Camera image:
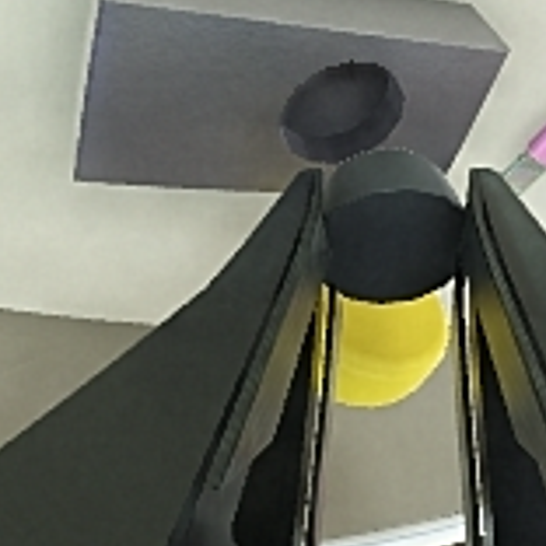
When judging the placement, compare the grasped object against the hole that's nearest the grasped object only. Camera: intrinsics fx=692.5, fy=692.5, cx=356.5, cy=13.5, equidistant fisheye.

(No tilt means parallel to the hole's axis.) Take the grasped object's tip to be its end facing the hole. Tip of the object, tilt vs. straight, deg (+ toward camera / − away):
-10°

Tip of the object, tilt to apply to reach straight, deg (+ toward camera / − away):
10°

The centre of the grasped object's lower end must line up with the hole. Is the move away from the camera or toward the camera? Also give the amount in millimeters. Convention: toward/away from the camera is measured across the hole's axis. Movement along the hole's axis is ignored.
away, 0.3 mm

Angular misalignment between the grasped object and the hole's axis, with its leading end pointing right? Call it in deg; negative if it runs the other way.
11

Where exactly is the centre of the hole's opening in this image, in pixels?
[343, 115]

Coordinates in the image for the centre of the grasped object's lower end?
[383, 194]

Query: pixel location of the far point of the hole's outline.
[363, 155]

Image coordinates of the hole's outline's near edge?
[321, 69]

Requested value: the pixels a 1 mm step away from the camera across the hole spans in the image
4.3

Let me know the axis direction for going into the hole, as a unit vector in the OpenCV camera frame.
[-0.32, -0.51, 0.80]

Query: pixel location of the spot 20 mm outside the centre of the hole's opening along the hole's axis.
[385, 199]

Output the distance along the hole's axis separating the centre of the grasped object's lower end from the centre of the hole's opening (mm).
19.2 mm

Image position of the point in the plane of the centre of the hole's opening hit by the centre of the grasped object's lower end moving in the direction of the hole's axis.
[343, 113]
